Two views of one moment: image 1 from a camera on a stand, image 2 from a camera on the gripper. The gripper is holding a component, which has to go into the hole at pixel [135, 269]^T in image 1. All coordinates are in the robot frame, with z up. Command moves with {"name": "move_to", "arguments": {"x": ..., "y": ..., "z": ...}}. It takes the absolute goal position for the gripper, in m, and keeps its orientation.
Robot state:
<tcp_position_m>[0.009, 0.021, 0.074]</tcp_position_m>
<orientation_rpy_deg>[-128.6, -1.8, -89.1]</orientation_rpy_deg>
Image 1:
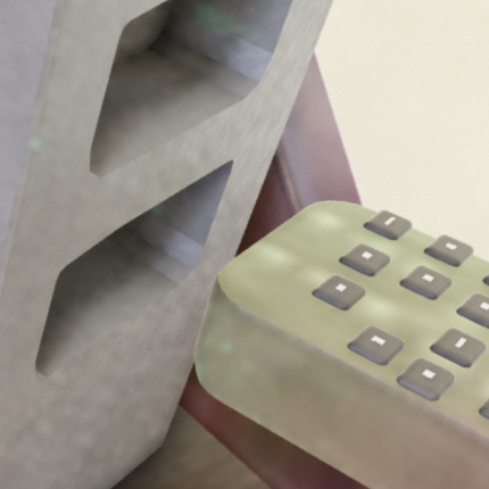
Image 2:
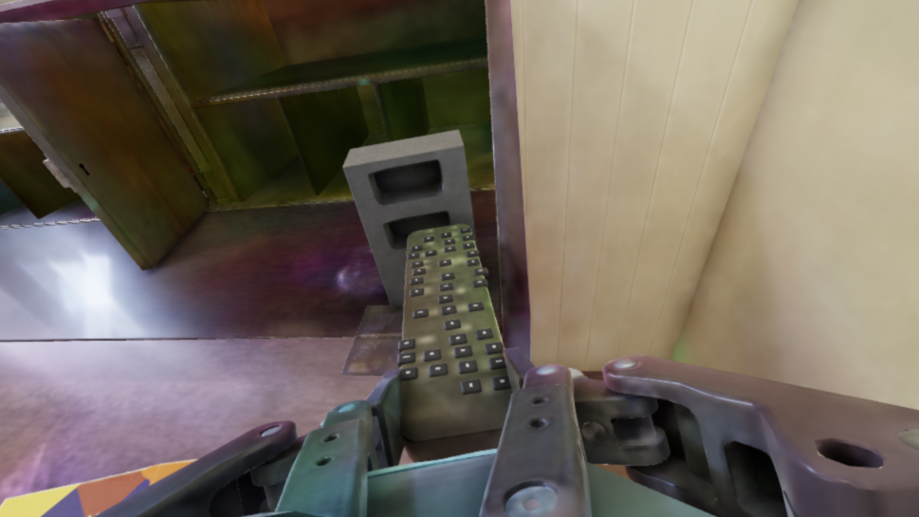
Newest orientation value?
[-128.6, -1.8, -89.1]
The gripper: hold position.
{"name": "move_to", "arguments": {"x": 0.009, "y": 0.021, "z": 0.074}}
